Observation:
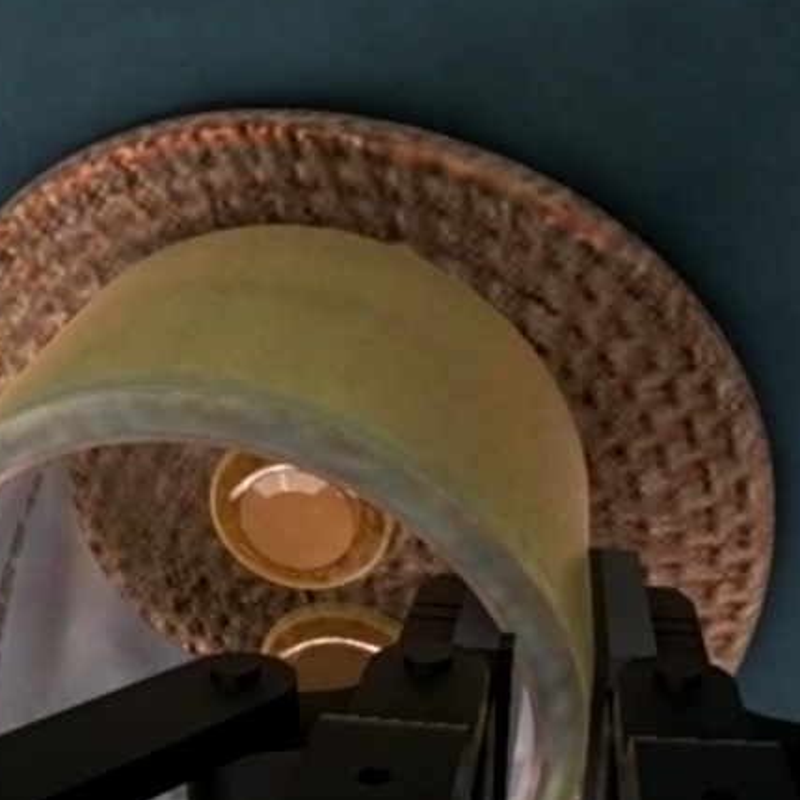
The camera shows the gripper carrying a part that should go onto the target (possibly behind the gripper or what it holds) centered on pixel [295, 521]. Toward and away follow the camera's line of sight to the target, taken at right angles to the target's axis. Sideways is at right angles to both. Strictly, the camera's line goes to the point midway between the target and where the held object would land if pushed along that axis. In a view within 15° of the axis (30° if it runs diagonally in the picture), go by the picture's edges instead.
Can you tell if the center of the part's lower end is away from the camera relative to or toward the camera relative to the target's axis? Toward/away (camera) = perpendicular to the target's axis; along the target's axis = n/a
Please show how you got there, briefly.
Leading end at [299, 501], target at [295, 521]
Gap along the axis ≈ 1.7 mm
Pushed straight on, it lands at [301, 496]
Its miss has a component of 25.8 px toward the camera
Scale that way ≈ 5.24 px/mm
Offset = 25.8 / 5.24 = 4.9 mm
Answer: Toward
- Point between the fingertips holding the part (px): [554, 634]
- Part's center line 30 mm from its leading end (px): [253, 616]
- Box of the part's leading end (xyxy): [33, 226, 587, 719]
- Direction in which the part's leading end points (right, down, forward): [0.04, -0.53, 0.85]
